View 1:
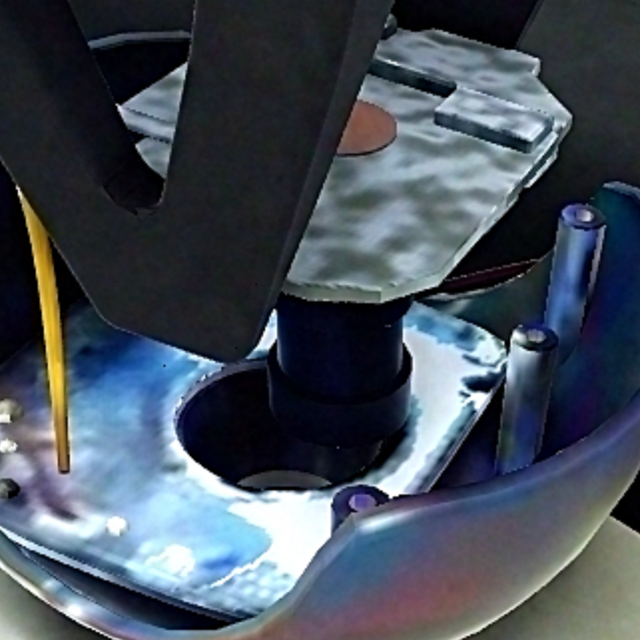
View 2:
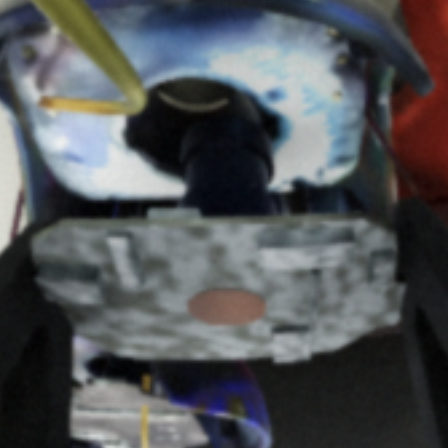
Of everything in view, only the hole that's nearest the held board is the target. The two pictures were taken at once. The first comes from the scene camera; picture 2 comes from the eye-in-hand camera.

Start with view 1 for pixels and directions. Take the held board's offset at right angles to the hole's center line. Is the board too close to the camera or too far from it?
Too far
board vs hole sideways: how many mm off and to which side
7 mm, right
